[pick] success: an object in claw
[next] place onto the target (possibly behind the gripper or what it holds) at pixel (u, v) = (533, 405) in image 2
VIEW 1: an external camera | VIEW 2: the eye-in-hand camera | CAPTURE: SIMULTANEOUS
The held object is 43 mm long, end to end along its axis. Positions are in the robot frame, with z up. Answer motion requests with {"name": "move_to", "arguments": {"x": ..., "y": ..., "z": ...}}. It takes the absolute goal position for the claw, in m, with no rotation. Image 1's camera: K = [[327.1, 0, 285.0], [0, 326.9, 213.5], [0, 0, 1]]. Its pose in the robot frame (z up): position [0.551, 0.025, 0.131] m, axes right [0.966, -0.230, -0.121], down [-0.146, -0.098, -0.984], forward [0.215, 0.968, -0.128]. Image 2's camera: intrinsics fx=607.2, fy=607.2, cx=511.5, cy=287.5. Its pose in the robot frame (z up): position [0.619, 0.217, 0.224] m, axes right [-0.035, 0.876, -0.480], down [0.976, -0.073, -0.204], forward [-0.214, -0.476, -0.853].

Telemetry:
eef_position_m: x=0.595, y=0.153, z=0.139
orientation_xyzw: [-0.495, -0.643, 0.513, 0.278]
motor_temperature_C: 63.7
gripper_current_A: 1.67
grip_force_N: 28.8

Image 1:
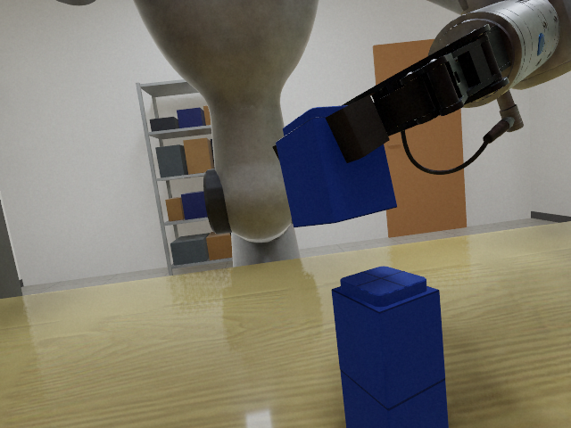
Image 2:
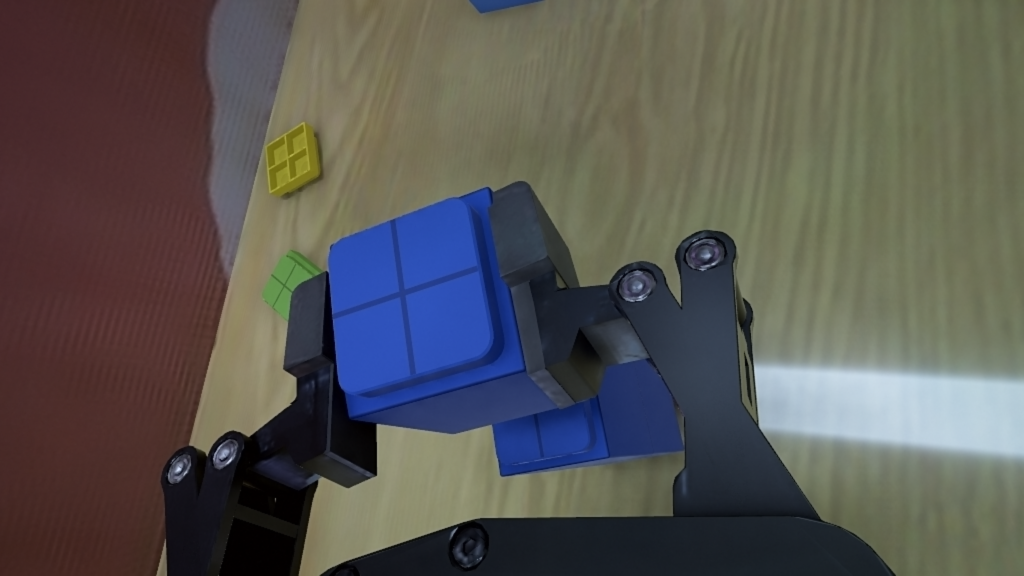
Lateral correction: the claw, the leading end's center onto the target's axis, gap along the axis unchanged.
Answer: {"name": "move_to", "arguments": {"x": 0.607, "y": 0.147, "z": 0.139}}
